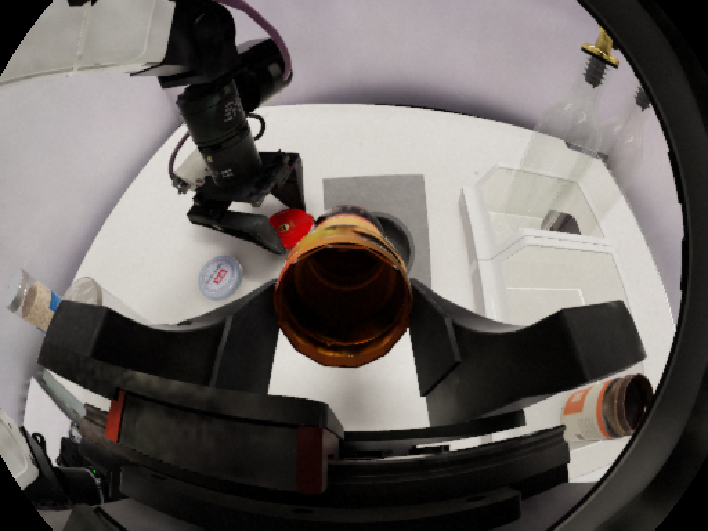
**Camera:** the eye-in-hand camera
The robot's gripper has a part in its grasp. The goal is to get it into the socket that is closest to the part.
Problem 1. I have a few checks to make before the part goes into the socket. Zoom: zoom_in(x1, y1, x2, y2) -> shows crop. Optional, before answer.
zoom_in(220, 90, 500, 370)
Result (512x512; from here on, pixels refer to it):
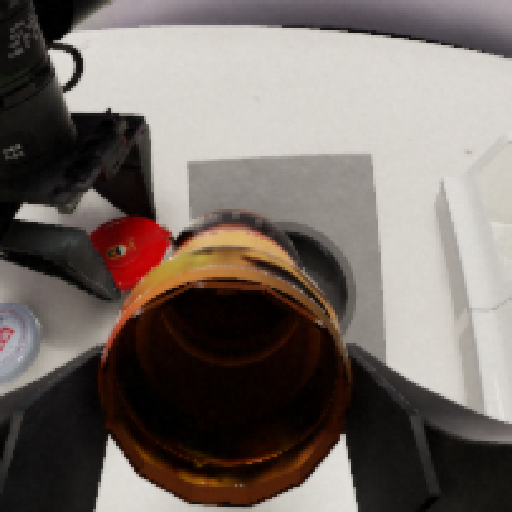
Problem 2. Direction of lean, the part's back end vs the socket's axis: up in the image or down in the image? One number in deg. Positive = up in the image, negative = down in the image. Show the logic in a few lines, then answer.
Leading end at (232, 274)
50 mm back along its center line: (230, 303)
If it were straight, that would be at (230, 269)
The difference has a component of 33.2 px down in the image
At about 2.51 px/mm, that's 33.2 / 2.51 = 13.2 mm
Its back end leans asin(13.2 / 50) = 15° that way, so its leading end points up in the image
Final answer: -15
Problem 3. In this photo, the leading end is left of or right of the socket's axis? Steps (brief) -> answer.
Leading end at (232, 274), socket at (283, 295)
Gap along the axis ≈ 18.9 mm
Pushed straight in, it lands at (233, 276)
Its miss has a component of 50.6 px left
Scale that way ≈ 1.87 px/mm
Offset = 50.6 / 1.87 = 27.1 mm
Final answer: Left
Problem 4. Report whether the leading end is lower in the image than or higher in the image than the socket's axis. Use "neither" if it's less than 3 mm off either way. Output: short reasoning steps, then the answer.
Leading end at (232, 274), socket at (283, 295)
Gap along the axis ≈ 18.9 mm
Pushed straight in, it lands at (233, 276)
Its miss has a component of 18.7 px up in the image
Scale that way ≈ 1.87 px/mm
Offset = 18.7 / 1.87 = 10.0 mm
Final answer: Higher
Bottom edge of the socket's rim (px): (283, 359)
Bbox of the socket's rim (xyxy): [218, 230, 347, 359]
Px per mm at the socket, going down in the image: 1.9
